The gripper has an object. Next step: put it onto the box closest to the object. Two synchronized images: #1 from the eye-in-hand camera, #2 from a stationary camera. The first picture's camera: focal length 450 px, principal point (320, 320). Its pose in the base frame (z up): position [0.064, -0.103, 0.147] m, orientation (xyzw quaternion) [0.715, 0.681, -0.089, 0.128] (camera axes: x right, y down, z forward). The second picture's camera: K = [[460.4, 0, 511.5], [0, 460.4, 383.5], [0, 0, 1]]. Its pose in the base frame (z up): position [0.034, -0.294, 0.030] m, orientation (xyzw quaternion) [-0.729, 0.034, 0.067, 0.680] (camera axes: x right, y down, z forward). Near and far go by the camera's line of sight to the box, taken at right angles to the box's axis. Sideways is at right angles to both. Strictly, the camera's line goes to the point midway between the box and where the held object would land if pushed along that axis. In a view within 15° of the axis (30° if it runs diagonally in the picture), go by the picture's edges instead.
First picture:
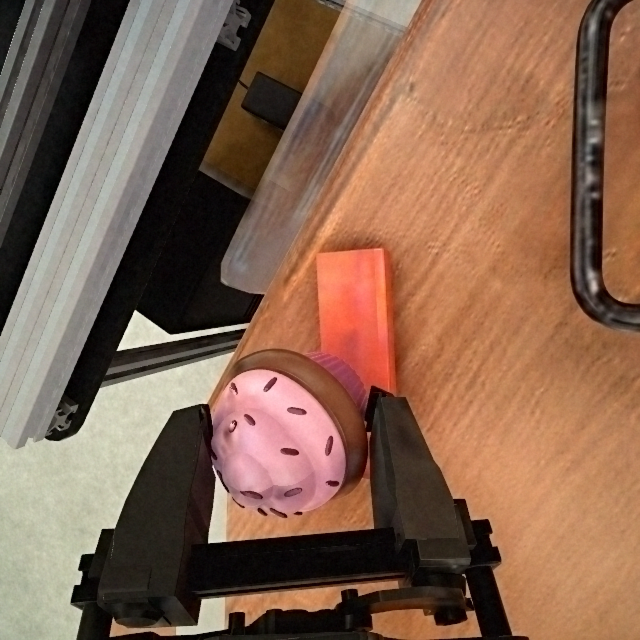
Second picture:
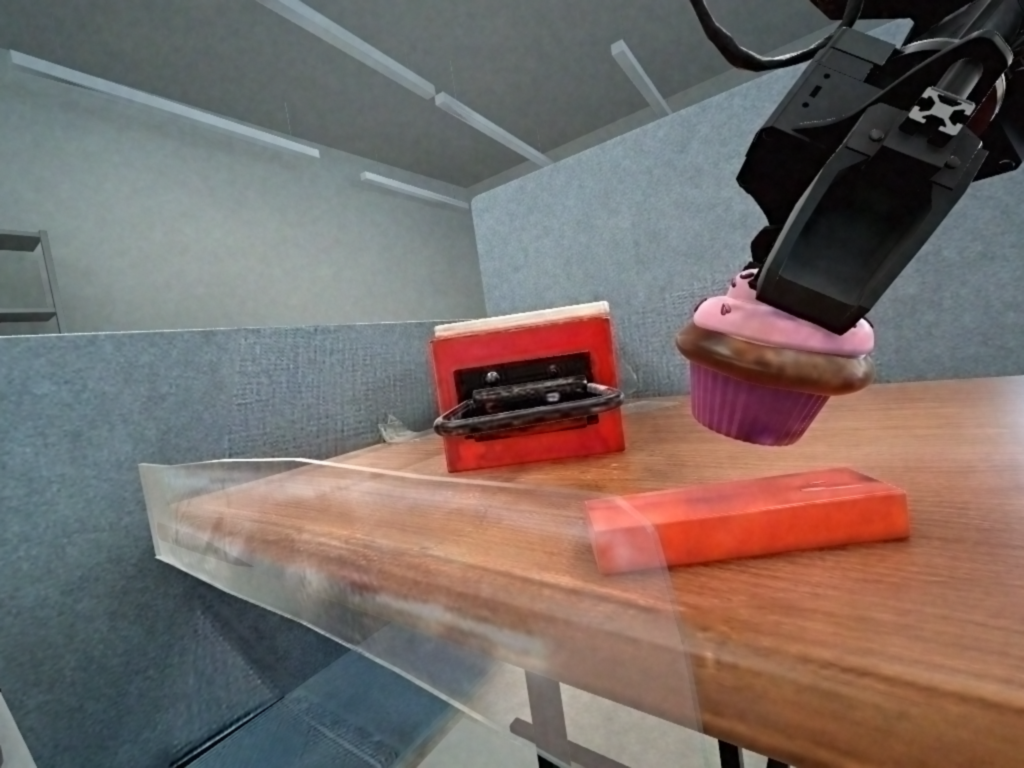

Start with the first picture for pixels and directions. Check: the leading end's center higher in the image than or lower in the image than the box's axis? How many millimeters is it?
lower, 5.2 mm
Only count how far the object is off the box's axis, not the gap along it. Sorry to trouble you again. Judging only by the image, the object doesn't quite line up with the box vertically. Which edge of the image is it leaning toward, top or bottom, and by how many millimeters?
Bottom, 5.2 mm
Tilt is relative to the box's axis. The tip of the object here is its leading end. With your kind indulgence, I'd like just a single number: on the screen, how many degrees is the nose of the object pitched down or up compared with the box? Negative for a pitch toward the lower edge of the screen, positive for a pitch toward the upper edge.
+15.5°
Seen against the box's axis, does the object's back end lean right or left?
left
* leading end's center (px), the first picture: (329, 390)
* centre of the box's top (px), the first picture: (354, 366)
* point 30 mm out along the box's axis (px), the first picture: (334, 380)
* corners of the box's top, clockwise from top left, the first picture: (314, 252), (384, 246), (395, 482), (327, 477)
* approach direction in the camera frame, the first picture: [0.30, -0.06, 0.95]
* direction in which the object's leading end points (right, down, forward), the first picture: [0.49, -0.32, 0.81]
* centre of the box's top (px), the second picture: (729, 495)
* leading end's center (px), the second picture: (742, 426)
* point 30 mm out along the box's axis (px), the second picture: (718, 404)
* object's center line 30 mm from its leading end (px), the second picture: (769, 332)
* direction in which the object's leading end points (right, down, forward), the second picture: [-0.11, 0.95, 0.31]
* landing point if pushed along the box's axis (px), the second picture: (750, 497)
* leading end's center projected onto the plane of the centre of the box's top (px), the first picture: (345, 378)
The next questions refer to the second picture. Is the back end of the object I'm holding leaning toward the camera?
Yes.
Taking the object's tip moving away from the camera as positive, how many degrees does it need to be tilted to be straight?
-7.6°
